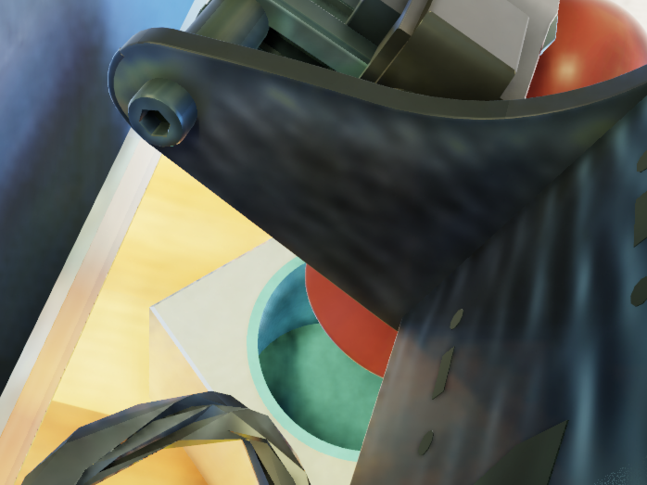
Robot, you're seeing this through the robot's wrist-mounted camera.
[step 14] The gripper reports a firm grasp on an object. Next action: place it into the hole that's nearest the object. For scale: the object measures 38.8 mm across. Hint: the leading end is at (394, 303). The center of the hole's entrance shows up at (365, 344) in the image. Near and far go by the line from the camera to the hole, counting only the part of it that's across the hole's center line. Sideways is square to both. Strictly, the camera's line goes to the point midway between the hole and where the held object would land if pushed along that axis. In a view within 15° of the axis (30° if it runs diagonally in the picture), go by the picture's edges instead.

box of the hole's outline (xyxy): [258, 250, 466, 450]
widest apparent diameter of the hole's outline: 213 px
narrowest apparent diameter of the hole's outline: 195 px
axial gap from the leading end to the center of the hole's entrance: 10 mm
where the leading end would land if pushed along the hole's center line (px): (382, 324)
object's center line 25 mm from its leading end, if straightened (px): (428, 242)
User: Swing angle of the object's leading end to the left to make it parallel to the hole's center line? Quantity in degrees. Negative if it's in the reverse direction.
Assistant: -7
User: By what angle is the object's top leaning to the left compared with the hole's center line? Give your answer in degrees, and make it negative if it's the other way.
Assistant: -7
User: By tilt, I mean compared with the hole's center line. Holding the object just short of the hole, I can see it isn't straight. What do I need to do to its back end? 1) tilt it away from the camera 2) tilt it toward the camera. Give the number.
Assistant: 2
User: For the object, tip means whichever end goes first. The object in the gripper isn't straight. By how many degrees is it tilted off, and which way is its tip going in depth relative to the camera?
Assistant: 20°, tip toward the camera
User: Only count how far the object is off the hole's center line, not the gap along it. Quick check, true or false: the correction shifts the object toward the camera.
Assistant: True
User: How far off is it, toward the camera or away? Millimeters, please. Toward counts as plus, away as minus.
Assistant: -6 mm
